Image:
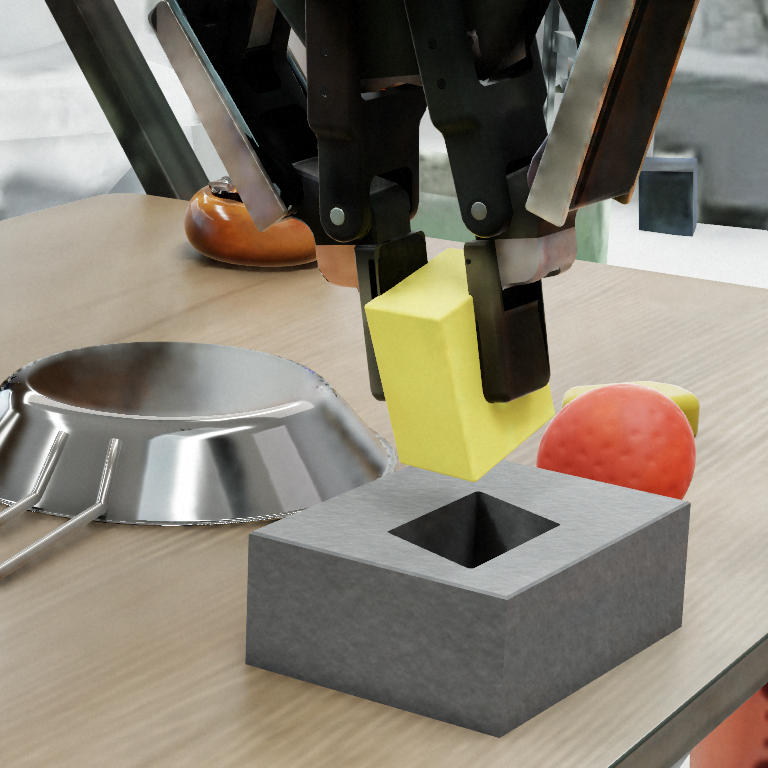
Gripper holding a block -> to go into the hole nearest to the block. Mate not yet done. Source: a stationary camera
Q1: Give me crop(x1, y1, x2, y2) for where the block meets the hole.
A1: crop(280, 230, 740, 690)
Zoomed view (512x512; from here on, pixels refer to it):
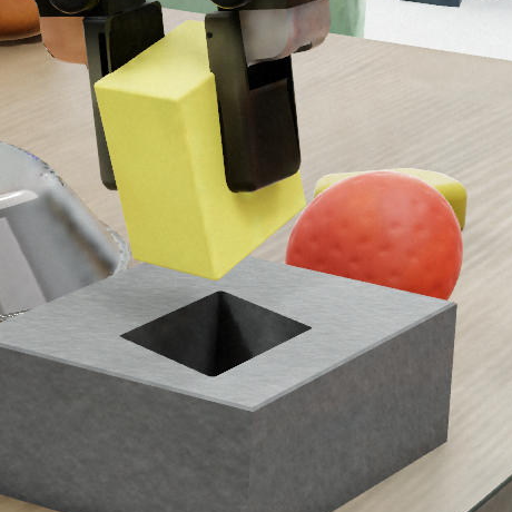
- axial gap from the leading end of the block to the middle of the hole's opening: 20.2 mm
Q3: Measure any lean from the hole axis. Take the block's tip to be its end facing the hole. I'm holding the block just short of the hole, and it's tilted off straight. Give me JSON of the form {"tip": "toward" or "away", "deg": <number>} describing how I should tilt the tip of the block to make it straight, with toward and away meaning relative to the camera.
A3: {"tip": "toward", "deg": 5}
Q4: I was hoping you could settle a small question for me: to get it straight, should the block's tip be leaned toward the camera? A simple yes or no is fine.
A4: Yes
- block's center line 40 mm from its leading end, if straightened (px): (230, 51)
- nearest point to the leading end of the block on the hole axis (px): (221, 241)
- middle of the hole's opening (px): (216, 331)
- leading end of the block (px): (220, 233)
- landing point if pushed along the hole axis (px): (216, 323)
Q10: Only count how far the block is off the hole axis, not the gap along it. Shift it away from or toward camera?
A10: Toward
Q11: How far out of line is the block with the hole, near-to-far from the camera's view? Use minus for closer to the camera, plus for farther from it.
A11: +5.7 mm
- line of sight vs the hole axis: 71°
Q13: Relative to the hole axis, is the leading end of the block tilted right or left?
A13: right
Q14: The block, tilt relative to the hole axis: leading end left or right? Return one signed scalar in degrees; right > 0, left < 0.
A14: 14
